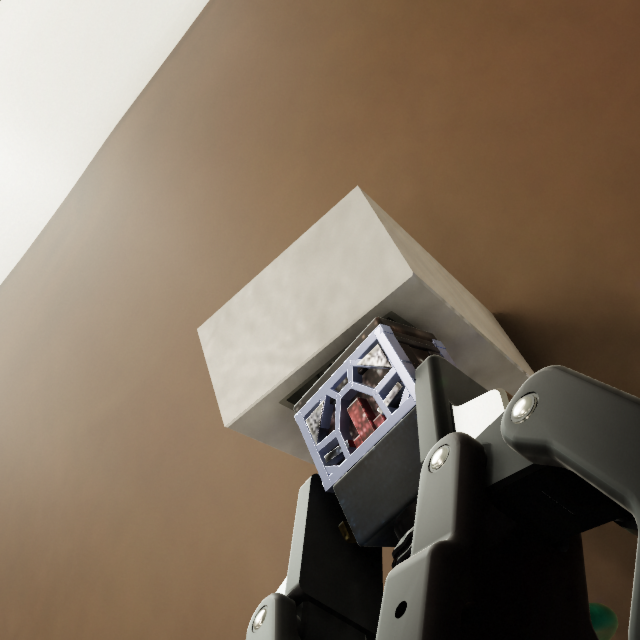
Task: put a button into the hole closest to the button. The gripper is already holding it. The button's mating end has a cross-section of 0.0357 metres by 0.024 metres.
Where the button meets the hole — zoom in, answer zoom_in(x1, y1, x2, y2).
zoom_in(190, 200, 520, 530)
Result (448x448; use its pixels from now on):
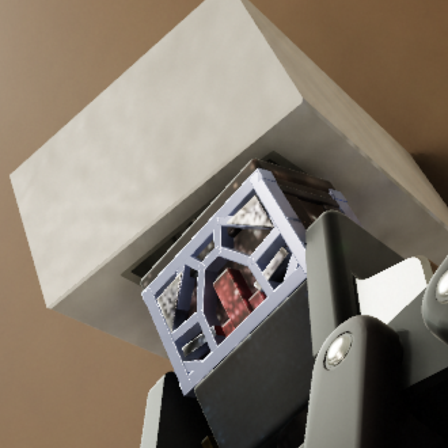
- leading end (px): (233, 230)
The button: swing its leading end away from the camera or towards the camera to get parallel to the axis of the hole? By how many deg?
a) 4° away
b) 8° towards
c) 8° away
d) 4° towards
a
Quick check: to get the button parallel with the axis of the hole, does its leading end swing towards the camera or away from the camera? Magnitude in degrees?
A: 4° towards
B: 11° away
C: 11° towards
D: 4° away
D
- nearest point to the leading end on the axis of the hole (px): (242, 252)
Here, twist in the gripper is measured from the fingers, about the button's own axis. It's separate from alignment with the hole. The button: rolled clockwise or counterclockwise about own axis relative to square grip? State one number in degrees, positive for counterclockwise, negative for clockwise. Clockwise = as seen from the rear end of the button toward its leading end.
-1
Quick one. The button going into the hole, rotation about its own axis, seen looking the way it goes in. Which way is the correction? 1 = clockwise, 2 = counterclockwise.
1
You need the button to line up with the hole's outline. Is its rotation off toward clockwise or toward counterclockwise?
It's off toward counterclockwise.
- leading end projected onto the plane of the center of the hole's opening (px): (225, 215)
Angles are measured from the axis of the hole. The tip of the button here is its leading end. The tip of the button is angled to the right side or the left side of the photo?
It is angled to the left side.
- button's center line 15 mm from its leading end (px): (268, 291)
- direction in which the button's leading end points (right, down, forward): [-0.38, -0.69, 0.61]
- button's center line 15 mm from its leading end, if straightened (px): (262, 291)
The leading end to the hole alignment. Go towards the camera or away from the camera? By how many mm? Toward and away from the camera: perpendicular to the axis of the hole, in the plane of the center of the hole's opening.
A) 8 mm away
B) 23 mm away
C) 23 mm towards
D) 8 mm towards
A
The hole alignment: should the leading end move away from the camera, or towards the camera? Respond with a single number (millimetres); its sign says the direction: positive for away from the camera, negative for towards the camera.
8
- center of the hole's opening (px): (235, 237)
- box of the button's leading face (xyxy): [135, 152, 330, 296]
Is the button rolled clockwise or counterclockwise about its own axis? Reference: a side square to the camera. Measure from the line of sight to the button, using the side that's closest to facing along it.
counterclockwise
